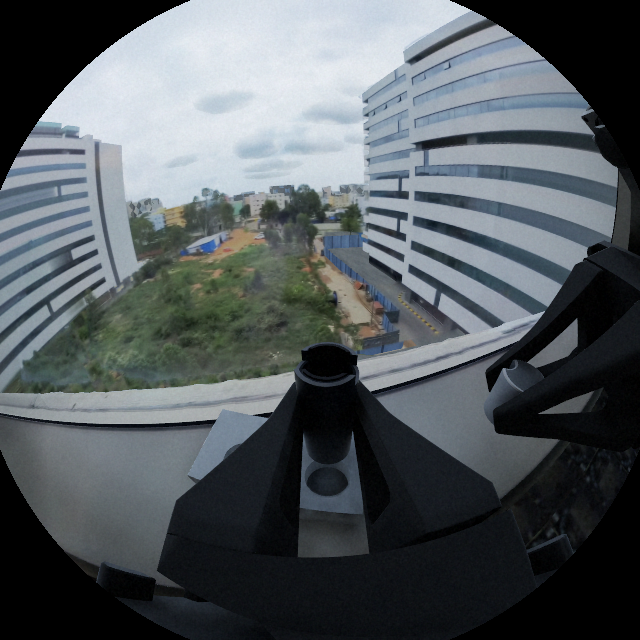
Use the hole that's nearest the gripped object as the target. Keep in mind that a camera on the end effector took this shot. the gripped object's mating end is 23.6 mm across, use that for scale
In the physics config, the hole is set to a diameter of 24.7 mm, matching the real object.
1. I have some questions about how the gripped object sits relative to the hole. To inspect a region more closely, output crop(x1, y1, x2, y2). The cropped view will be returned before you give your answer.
crop(230, 340, 470, 580)
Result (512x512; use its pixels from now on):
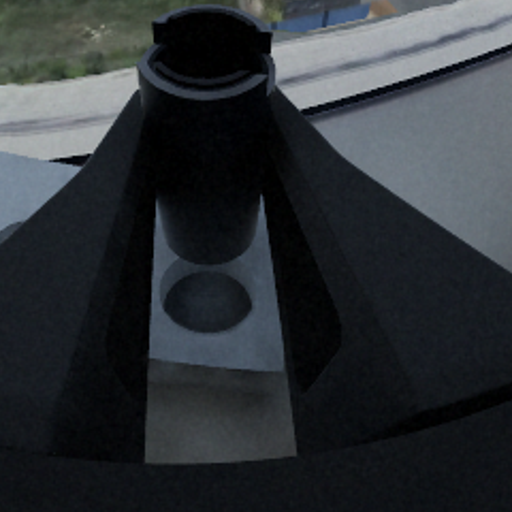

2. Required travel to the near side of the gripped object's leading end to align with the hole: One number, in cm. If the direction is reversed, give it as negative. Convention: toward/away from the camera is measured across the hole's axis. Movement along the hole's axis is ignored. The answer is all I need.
1.3

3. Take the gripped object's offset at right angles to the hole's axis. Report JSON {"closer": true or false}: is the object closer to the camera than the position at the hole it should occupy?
{"closer": false}

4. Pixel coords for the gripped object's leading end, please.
(209, 225)

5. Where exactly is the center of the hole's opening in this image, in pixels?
(207, 290)

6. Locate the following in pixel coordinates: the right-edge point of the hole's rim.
(256, 289)

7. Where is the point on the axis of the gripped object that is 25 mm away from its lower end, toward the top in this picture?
(208, 170)

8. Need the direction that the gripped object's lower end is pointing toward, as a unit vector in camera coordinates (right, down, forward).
[0.03, 0.85, 0.52]

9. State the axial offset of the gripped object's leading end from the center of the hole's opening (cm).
1.3

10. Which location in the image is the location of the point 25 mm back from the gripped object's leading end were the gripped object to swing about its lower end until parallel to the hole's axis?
(209, 168)

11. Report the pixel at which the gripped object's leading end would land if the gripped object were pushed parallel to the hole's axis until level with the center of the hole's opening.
(209, 248)
